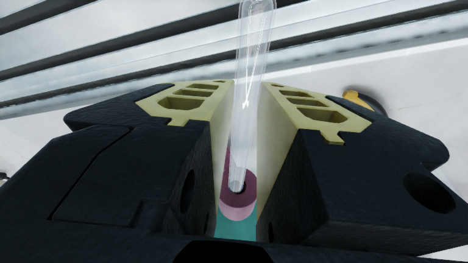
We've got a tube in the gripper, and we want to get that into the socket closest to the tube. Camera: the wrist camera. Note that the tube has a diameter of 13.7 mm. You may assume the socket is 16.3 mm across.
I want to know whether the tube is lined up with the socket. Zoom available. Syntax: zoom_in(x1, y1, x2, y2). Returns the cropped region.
zoom_in(190, 140, 290, 240)
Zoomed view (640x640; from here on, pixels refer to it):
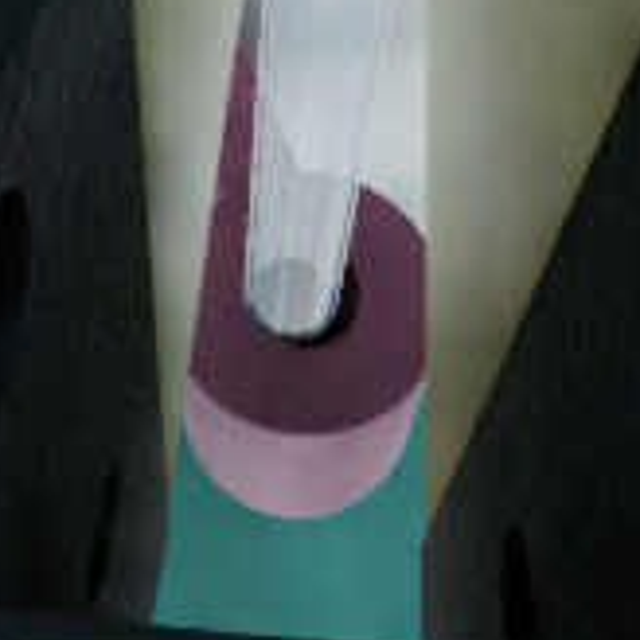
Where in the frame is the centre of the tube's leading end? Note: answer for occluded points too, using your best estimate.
(291, 295)
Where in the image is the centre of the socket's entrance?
(305, 292)
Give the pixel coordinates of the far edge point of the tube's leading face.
(294, 252)
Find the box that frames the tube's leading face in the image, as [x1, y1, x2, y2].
[244, 252, 337, 340]
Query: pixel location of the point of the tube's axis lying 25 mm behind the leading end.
(301, 211)
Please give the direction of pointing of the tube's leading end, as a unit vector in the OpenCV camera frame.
[-0.05, 0.67, 0.74]
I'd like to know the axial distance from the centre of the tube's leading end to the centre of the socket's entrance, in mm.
2
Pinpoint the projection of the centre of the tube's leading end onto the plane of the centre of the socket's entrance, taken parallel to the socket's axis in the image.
(290, 300)
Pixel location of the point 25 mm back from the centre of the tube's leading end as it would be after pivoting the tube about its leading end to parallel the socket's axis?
(295, 217)
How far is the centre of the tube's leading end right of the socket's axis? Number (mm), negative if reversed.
-2
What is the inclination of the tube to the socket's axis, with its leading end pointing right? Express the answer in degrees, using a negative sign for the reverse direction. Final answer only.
-1.5
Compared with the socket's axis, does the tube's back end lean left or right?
right
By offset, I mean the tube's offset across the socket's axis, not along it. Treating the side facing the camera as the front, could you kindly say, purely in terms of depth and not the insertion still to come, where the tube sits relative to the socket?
In front of it
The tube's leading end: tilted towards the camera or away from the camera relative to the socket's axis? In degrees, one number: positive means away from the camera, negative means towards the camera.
-2.2
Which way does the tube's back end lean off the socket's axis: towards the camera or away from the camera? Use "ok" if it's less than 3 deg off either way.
ok
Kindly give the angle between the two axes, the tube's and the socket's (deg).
2.7
